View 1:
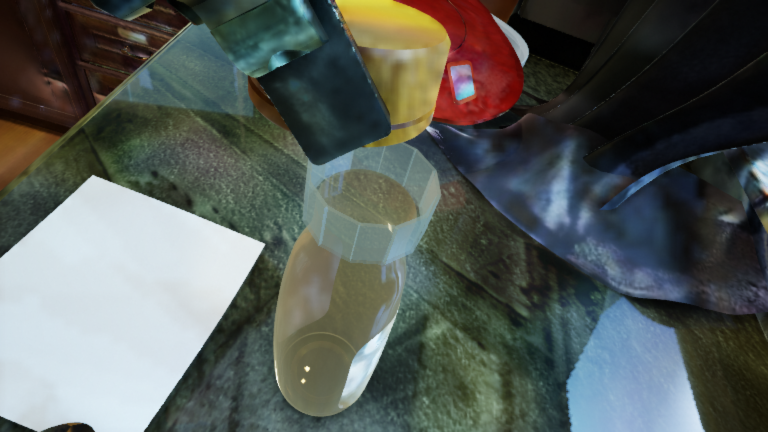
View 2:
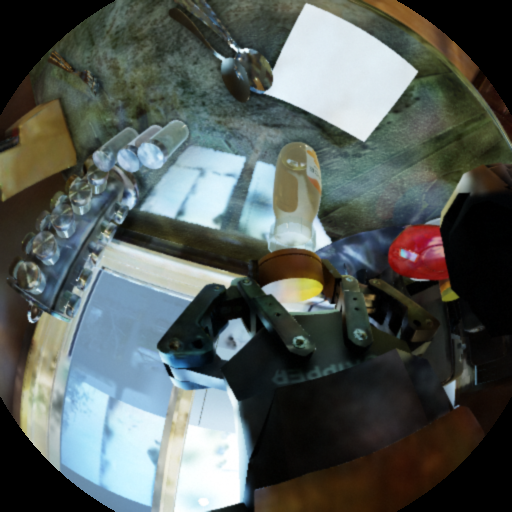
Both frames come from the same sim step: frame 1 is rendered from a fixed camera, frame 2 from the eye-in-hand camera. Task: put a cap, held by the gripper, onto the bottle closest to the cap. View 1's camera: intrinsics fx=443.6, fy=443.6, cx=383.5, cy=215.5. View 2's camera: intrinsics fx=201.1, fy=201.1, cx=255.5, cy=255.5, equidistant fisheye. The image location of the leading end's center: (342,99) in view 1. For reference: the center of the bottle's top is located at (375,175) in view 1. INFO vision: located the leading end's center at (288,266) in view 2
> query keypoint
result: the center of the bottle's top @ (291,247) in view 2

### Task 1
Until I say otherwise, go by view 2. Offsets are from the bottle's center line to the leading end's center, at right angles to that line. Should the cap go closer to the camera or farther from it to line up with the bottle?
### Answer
Farther
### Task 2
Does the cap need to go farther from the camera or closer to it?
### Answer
Farther from the camera, by 15.6 mm.
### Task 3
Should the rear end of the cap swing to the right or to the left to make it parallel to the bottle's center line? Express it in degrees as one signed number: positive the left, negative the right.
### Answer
10
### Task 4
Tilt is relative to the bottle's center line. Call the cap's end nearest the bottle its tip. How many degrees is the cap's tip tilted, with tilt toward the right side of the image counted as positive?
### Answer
-10°
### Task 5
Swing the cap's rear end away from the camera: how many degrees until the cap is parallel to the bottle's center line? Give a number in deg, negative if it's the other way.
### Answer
1
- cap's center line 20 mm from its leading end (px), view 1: (351,27)
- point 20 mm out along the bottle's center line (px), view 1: (387,130)
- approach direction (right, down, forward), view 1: [-0.21, 0.64, 0.74]
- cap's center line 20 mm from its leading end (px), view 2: (291,288)
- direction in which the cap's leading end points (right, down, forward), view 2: [0.00, -0.83, 0.56]
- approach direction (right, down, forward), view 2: [0.17, -0.83, 0.53]
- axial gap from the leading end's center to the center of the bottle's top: 30.5 mm
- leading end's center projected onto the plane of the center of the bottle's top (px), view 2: (291,237)
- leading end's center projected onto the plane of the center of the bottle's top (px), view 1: (330,174)
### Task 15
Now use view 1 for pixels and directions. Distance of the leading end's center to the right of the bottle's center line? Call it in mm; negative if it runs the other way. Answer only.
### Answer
-15.0
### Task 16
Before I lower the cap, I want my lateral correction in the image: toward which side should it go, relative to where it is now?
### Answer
The right.
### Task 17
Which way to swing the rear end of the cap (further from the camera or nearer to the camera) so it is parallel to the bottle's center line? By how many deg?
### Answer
nearer, 9 degrees
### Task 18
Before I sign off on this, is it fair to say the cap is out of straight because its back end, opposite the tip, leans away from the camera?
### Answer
Yes
